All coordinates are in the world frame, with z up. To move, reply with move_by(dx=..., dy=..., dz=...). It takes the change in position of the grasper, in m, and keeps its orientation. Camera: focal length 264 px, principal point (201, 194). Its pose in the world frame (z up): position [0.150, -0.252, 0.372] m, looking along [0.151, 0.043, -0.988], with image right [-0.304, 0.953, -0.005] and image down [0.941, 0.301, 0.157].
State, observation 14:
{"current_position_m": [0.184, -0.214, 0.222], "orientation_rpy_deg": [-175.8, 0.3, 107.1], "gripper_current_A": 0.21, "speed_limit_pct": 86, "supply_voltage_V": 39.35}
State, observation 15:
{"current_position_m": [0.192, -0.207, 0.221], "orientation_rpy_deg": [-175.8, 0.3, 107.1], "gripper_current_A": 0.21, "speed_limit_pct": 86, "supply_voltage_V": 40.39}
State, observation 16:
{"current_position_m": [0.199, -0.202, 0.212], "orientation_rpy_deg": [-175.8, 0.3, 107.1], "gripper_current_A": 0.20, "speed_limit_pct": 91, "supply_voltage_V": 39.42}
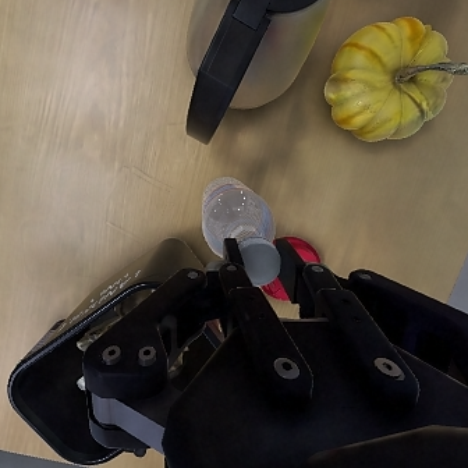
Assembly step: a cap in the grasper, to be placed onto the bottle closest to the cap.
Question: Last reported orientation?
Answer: [-175.8, 0.3, 107.1]
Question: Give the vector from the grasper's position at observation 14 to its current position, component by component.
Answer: [0.015, 0.012, -0.010]
